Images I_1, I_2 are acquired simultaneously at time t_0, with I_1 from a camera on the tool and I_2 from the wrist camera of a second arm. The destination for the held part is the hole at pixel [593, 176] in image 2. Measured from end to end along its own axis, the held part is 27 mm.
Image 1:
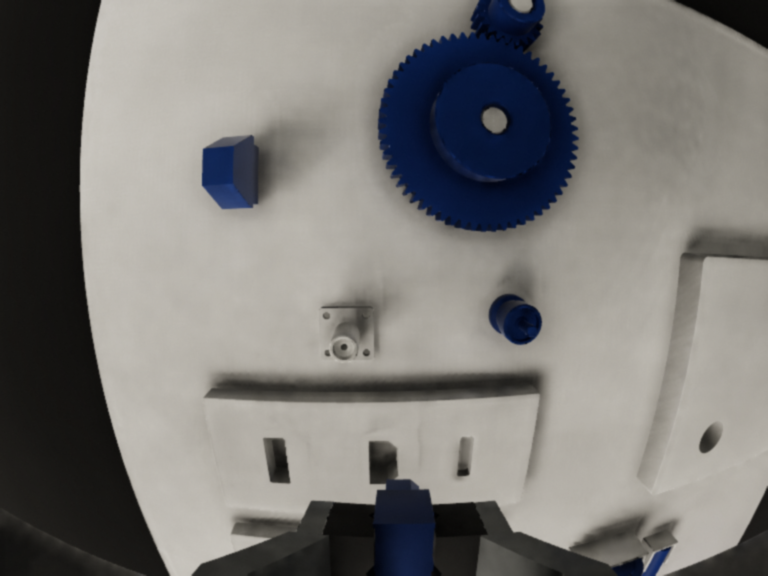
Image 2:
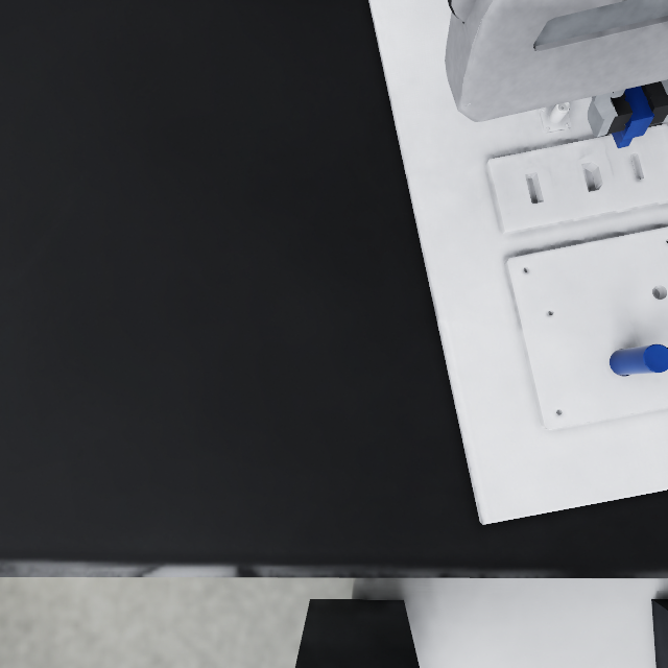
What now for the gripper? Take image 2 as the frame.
Tilt the held part's rear end 6° to the right and 13° toward the bottom of the picture, pivoting on its leading end. Move the held part 2 mm to the left and 11 mm toward the bottom of the picture. Then guide it straight in.
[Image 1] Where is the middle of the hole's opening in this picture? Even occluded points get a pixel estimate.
[384, 463]
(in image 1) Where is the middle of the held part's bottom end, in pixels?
[402, 507]
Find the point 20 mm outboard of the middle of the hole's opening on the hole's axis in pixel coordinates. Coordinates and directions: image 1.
[386, 500]
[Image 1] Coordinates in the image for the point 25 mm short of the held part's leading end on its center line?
[403, 562]
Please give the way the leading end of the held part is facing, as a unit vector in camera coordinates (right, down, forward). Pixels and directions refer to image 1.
[0.03, 0.07, 1.00]
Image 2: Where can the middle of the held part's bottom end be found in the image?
[620, 135]
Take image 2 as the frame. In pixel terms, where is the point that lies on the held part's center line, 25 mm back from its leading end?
[635, 105]
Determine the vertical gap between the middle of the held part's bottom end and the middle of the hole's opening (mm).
35 mm
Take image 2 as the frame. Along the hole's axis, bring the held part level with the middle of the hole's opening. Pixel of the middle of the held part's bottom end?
[594, 159]
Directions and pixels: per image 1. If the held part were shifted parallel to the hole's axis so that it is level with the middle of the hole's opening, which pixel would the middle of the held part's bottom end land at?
[394, 438]
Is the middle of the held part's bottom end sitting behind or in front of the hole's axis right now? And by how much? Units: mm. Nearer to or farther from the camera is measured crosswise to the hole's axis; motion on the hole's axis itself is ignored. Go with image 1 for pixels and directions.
in front, 10 mm
